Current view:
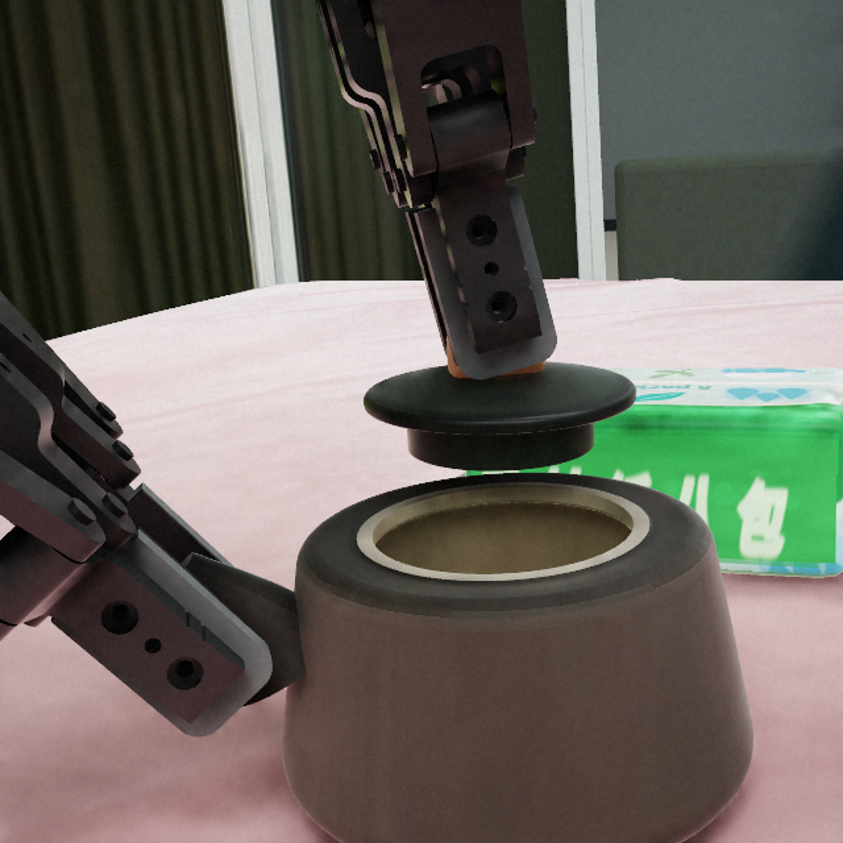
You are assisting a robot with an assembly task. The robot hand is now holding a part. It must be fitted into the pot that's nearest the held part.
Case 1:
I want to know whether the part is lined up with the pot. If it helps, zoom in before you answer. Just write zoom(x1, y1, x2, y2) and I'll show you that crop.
zoom(290, 230, 740, 680)
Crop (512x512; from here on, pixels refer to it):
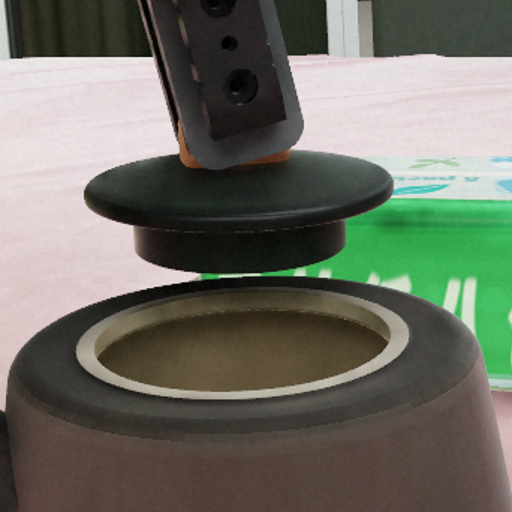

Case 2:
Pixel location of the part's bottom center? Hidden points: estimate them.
(239, 244)

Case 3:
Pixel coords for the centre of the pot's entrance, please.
(240, 336)

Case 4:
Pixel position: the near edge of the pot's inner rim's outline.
(244, 391)

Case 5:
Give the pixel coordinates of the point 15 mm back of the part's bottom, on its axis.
(237, 170)

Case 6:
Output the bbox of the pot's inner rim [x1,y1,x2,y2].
[94, 291, 391, 392]

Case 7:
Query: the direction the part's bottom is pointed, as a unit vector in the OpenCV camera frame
[0.05, 0.97, 0.24]

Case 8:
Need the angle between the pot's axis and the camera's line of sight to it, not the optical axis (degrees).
71°

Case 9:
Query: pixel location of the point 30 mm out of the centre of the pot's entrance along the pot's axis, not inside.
(230, 176)

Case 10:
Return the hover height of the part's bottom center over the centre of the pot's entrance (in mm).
10.1 mm

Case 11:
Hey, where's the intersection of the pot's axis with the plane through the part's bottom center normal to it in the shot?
(237, 283)

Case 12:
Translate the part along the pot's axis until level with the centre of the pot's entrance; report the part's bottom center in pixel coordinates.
(242, 293)

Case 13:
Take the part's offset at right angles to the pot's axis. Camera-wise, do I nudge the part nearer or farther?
nearer

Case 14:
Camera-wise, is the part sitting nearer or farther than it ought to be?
farther

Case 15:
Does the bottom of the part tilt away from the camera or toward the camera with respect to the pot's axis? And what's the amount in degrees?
0°

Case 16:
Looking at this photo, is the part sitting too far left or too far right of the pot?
It's sitting too far right.

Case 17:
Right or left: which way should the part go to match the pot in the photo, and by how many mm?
Left, 0.9 mm

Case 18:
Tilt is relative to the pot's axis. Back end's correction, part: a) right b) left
b

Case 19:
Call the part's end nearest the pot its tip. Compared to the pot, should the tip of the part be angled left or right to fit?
Right.
